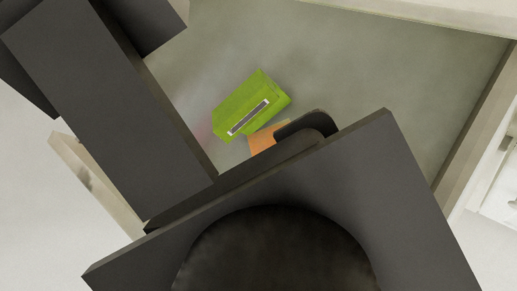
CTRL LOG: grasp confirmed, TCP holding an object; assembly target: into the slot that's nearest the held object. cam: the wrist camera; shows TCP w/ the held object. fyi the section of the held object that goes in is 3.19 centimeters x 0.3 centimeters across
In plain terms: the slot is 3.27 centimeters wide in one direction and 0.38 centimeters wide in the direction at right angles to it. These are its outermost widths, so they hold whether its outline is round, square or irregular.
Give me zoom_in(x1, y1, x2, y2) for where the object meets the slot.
zoom_in(190, 40, 330, 180)
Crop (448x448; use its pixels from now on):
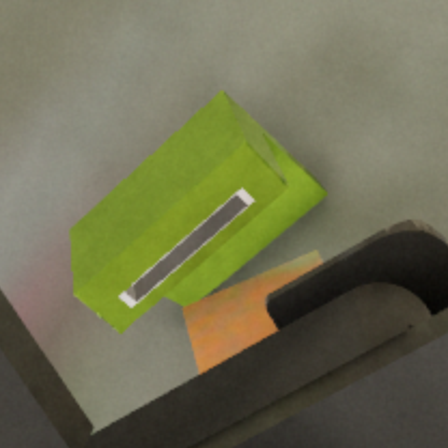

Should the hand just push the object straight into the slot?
Not yet. Swing the object's tail end 10.2° toward the viewer, pivoting on its leading end. Turn it 17.5° anticlockwise, as seen from its tail end. Move the object 11 mm to the left and 11 mm toward the viewer. Then slide it straight in.

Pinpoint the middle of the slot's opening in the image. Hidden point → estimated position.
x=185, y=249

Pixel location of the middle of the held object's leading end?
x=250, y=283

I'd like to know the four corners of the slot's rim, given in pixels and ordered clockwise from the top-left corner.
x=124, y=292, x=236, y=193, x=248, y=205, x=136, y=302

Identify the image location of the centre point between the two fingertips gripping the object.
x=289, y=407

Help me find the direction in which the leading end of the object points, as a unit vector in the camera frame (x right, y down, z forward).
[-0.19, -0.66, 0.73]

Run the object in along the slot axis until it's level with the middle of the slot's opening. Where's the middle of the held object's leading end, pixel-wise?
x=248, y=275

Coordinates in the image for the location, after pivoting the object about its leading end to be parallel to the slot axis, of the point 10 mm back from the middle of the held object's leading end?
x=259, y=305
